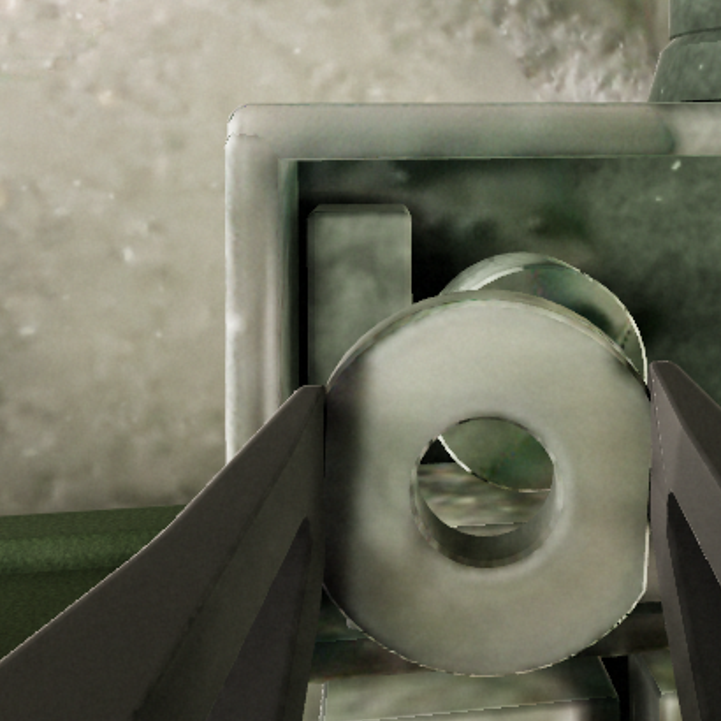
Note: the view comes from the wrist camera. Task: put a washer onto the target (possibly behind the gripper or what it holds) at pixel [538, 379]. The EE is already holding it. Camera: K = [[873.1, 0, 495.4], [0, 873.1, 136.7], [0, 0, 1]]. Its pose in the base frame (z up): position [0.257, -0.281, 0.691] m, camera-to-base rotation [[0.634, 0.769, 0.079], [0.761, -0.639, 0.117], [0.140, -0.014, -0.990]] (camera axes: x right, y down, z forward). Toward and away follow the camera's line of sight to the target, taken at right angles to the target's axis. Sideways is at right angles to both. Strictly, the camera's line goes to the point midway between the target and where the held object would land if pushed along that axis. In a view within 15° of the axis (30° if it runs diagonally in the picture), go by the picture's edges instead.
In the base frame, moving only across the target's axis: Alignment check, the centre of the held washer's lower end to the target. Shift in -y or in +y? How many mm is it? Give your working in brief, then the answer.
Move right ≈ 13.0 mm, along [0.20, 0.98, 0.00]
Move away from the camera ≈ 7.2 mm, along [0.98, -0.20, 0.00]
y: 13.0 × 0.98 + 7.2 × -0.2 = 11.3 mm
So: 11.3 mm +y
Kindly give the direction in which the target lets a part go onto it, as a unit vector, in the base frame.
[0.00, 0.00, -1.00]
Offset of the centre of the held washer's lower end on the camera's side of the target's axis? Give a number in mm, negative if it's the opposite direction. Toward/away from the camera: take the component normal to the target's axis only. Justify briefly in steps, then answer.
Leading end at [485, 467], target at [538, 379]
Gap along the axis ≈ 41.7 mm
Pushed straight on, it lands at [454, 381]
Its miss has a component of 40.2 px towards the camera
Scale that way ≈ 5.59 px/mm
Offset = 40.2 / 5.59 = 7.2 mm
So: 7.2
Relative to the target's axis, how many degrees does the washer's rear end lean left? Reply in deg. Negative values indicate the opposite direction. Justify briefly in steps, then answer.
Leading end at [485, 467]
10 mm back along its center line: [485, 503]
If it were straight, that would be at [496, 498]
The difference has a component of 12.8 px left
At about 8.77 px/mm, that's 12.8 / 8.77 = 1.5 mm
Its rear end leans asin(1.5 / 10) = 9° that way, so its leading end points right
So: 9
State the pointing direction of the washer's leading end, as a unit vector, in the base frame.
[0.04, 0.14, -0.99]
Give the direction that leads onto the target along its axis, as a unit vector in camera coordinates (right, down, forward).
[-0.14, 0.01, 0.99]
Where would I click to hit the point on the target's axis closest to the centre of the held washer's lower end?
[599, 462]
